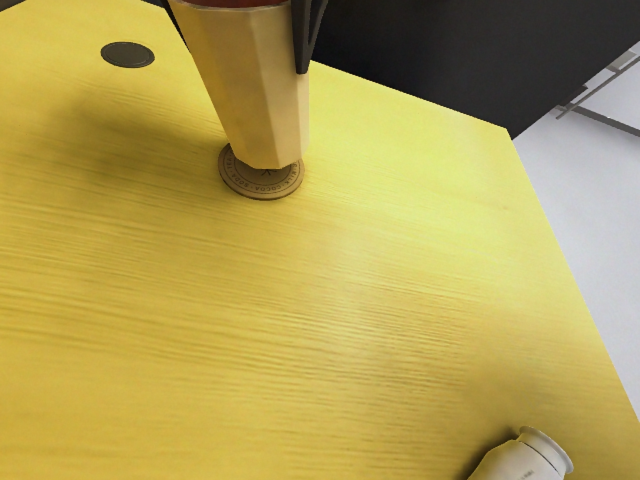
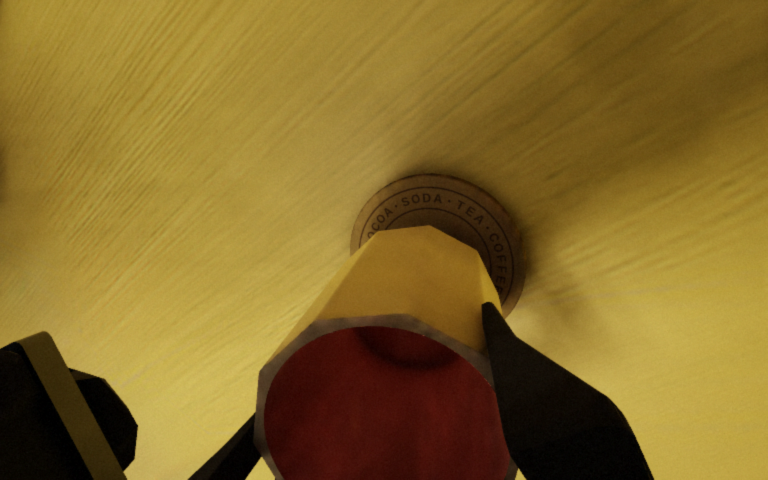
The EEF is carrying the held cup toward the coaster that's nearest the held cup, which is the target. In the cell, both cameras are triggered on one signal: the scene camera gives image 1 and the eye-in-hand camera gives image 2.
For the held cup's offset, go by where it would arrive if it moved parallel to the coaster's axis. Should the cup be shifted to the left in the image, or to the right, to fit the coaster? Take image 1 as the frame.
It should be shifted to the left.
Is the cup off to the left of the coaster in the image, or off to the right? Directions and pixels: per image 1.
It's off to the right.
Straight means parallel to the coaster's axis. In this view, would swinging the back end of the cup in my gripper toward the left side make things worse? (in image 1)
Yes
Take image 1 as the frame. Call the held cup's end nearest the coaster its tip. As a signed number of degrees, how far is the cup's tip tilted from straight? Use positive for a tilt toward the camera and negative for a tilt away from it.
+6°
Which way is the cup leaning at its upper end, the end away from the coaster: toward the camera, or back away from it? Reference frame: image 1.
Back away from it
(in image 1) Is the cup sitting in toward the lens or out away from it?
out
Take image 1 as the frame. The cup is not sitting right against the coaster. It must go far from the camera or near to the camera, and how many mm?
Near to the camera, by 5 mm.
